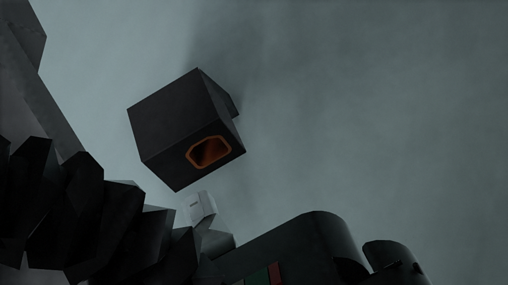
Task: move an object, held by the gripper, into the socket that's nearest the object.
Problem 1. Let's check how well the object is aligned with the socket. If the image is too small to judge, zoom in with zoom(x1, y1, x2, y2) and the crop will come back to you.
zoom(110, 110, 260, 260)
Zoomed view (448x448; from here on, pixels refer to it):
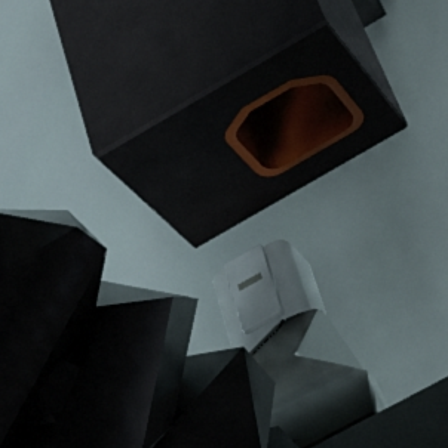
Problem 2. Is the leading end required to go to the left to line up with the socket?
No
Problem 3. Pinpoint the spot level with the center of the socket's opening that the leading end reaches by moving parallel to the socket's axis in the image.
(244, 224)
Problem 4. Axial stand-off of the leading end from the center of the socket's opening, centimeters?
0.75 cm
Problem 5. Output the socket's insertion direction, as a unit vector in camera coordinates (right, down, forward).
[-0.33, -0.69, 0.64]
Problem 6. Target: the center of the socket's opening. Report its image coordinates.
(295, 127)
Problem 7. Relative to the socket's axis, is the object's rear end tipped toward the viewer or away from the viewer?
Toward
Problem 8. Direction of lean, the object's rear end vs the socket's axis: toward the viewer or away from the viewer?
Toward
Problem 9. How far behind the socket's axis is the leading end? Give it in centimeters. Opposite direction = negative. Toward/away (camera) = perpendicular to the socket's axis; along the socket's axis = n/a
1.31
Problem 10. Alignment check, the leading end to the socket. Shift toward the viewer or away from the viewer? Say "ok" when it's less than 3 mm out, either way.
Toward
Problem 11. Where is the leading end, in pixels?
(261, 273)
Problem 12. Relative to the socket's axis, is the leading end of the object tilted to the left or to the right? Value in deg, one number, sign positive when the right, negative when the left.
1
